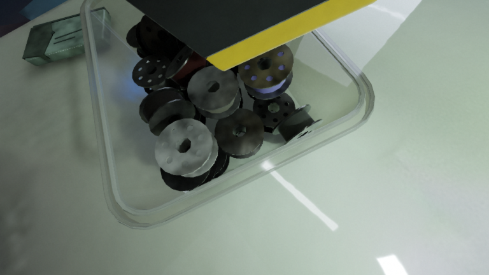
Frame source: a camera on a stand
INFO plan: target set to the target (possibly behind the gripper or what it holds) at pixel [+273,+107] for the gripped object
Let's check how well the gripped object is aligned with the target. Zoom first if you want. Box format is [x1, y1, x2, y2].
[190, 40, 320, 170]
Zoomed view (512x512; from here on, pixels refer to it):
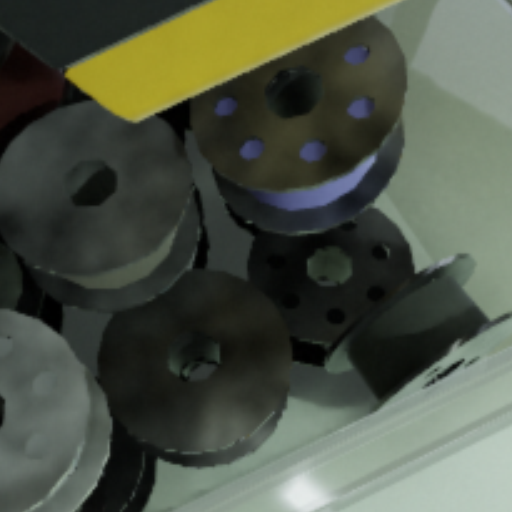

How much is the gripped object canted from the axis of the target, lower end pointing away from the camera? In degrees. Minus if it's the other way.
5.9

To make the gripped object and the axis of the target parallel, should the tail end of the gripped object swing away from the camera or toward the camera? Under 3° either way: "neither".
Away

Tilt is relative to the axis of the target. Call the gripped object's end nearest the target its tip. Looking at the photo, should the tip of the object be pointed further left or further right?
It should be pointed further left.

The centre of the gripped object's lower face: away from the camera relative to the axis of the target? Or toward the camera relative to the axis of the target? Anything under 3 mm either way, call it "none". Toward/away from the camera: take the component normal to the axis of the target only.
Away

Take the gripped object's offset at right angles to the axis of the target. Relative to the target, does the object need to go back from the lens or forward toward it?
Forward toward the lens, 6 mm.

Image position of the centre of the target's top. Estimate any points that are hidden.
[329, 266]

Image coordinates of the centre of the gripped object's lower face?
[304, 147]

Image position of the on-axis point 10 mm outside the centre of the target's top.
[338, 220]

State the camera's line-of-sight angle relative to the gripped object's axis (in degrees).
35.7°

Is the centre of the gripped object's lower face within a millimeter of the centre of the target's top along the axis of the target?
No

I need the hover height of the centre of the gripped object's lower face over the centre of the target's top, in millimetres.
14 mm

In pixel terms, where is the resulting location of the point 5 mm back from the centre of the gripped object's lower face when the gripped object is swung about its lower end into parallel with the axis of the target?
[307, 113]

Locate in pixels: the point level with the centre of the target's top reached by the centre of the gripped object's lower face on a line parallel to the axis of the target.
[298, 219]
